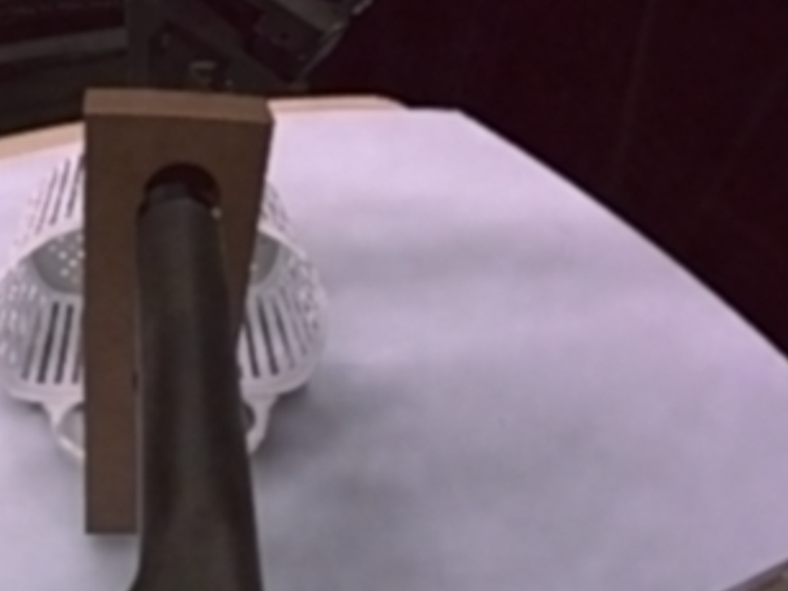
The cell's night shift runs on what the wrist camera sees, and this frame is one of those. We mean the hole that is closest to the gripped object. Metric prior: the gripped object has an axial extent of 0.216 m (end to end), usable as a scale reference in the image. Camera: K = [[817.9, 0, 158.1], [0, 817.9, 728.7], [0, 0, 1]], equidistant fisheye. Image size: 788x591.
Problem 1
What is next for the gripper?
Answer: Tilt the gripped object's rear end 4 degrees towards the camera, pivoting on its leading end. Move the gripped object 1.7 mm right and 8.4 mm away from the camera. Then guide it straight in.
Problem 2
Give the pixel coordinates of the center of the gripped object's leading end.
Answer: (176, 215)
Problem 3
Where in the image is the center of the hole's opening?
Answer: (181, 196)
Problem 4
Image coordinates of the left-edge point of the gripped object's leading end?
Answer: (135, 219)
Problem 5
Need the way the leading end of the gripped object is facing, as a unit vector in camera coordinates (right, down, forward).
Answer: [-0.03, -0.92, 0.39]
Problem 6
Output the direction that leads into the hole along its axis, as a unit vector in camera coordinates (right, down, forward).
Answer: [-0.03, -0.89, 0.46]
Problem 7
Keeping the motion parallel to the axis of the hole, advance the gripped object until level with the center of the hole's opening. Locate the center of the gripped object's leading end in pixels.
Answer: (171, 169)
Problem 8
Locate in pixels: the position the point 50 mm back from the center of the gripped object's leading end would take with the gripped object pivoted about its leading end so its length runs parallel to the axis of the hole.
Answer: (189, 336)
